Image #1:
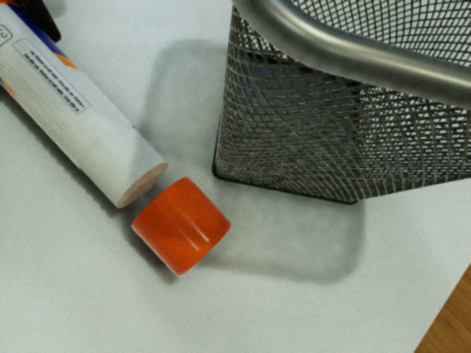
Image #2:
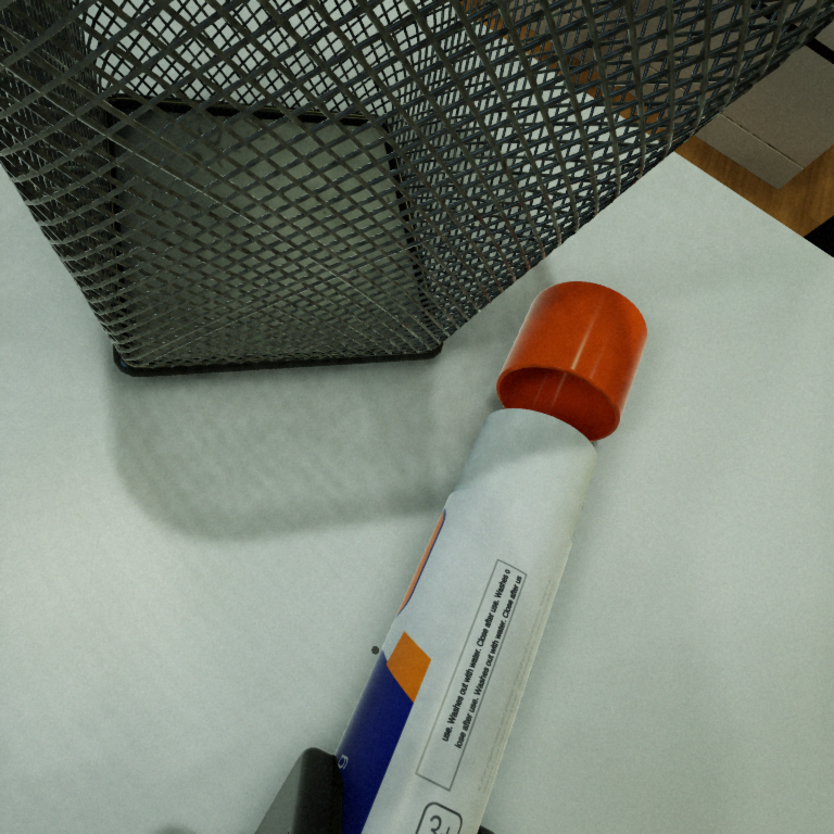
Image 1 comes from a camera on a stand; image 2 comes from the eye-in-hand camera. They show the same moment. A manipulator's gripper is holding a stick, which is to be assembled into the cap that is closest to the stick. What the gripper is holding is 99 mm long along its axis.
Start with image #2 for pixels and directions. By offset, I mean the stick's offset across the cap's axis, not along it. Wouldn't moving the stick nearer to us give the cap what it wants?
Yes
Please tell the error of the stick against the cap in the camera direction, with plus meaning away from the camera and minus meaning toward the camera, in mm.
+2 mm
